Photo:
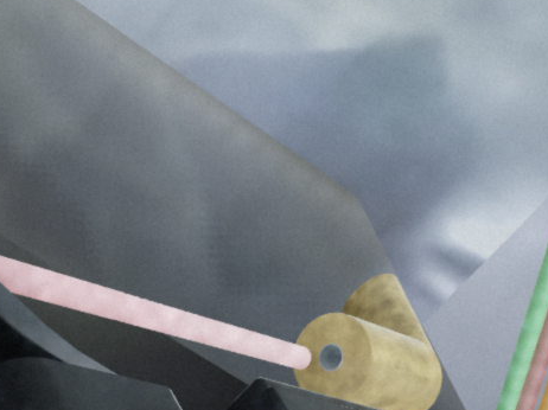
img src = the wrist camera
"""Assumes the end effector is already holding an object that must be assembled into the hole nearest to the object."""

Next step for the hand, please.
Shift the object 2.3 mm toward the top of the picture and 1.6 mm nearer to the camera. Then push it straight in.
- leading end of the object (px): x=301, y=358
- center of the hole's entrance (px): x=330, y=357
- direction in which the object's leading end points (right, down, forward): [0.68, 0.24, 0.69]
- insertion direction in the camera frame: [0.68, 0.23, 0.69]
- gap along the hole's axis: 10.6 mm
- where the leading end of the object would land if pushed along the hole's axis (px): x=323, y=364
